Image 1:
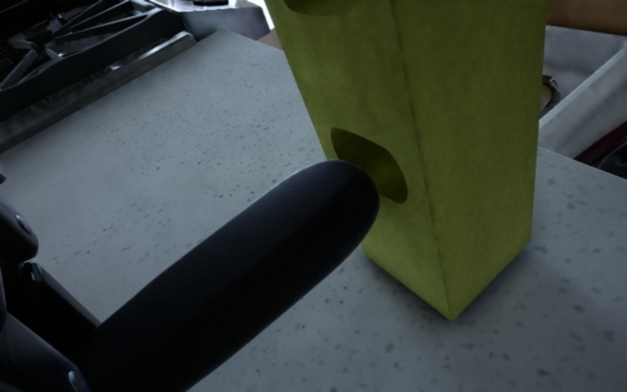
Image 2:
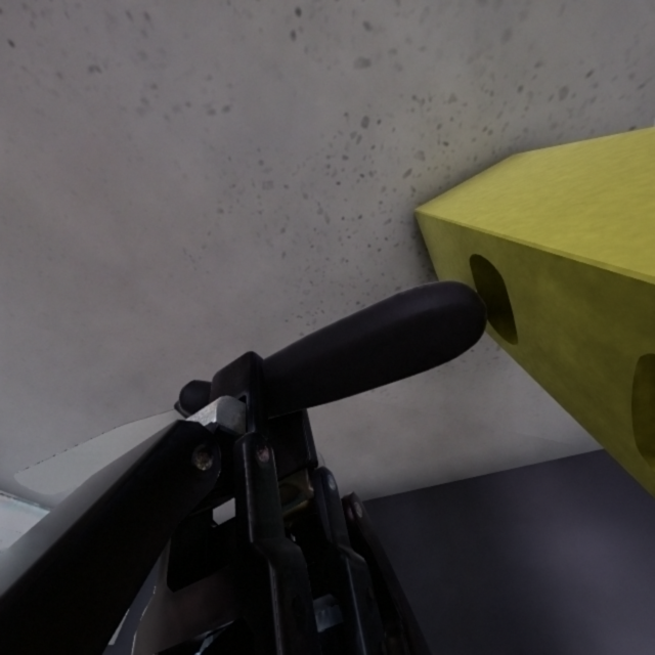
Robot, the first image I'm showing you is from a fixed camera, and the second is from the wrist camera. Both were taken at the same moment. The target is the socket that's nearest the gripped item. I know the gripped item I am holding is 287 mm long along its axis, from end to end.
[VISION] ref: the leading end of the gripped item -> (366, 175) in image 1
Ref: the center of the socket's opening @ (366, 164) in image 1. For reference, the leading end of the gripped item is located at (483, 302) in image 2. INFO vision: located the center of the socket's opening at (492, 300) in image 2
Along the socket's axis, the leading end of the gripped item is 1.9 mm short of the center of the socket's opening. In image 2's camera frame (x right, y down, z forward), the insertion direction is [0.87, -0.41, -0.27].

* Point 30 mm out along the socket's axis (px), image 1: (286, 227)
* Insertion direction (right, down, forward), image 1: [0.76, -0.59, 0.26]
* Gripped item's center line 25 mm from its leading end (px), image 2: (409, 332)
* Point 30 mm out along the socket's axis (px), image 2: (402, 337)
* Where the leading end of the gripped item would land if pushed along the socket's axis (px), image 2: (489, 300)
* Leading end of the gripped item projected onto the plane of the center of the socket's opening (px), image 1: (370, 171)
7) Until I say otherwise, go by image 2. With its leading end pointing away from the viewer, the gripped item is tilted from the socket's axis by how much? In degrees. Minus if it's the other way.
-0.6
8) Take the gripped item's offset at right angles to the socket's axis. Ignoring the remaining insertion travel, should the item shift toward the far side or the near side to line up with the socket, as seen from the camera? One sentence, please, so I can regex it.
It should shift toward the near side.
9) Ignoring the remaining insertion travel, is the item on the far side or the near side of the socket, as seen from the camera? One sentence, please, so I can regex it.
It is on the far side.
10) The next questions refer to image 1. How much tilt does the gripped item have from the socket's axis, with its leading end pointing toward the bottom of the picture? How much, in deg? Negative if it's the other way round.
-0.4
